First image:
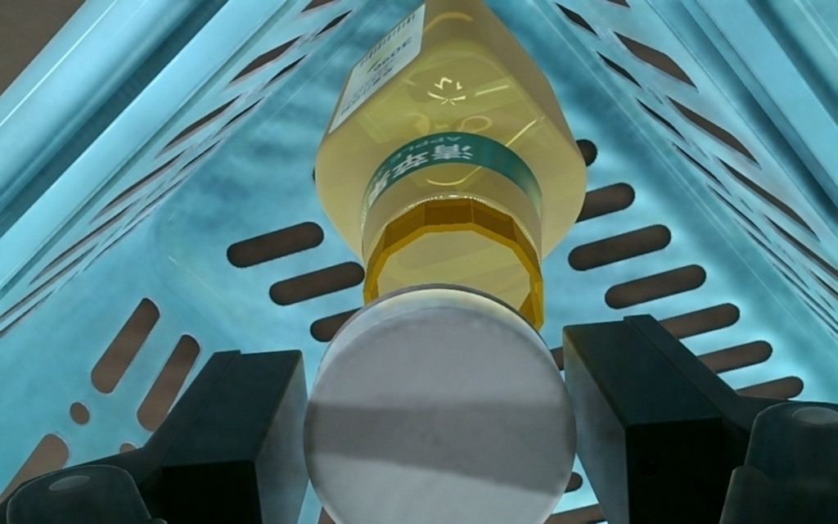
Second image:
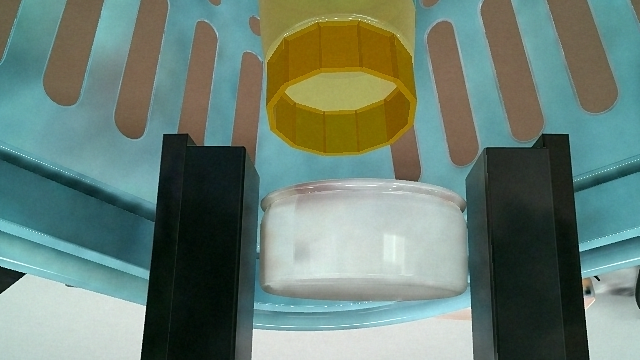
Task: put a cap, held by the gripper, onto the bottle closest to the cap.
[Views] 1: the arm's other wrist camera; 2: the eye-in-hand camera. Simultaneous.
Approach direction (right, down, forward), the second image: [-0.02, -0.86, 0.50]
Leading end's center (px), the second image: (362, 204)
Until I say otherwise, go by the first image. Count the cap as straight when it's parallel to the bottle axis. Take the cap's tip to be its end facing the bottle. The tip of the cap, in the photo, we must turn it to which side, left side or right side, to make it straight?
right
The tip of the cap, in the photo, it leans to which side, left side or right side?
left
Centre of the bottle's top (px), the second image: (341, 116)
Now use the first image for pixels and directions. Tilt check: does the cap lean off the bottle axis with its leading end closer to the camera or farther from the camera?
Farther
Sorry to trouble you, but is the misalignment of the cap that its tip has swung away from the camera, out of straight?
Yes
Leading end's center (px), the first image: (437, 404)
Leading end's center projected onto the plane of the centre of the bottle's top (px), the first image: (438, 329)
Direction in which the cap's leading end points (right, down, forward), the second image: [0.02, -0.96, 0.26]
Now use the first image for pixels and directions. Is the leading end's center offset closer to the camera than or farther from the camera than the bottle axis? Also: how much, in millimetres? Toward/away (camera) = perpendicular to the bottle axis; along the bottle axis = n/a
Farther, 4.6 mm
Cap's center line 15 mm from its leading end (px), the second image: (362, 283)
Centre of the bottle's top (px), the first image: (453, 306)
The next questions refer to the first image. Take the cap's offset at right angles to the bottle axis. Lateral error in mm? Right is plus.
-2.8 mm
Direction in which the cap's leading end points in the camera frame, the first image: [0.00, -0.16, 0.99]
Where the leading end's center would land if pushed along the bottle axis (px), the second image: (356, 103)
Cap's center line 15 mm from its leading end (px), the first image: (439, 439)
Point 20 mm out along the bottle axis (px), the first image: (455, 364)
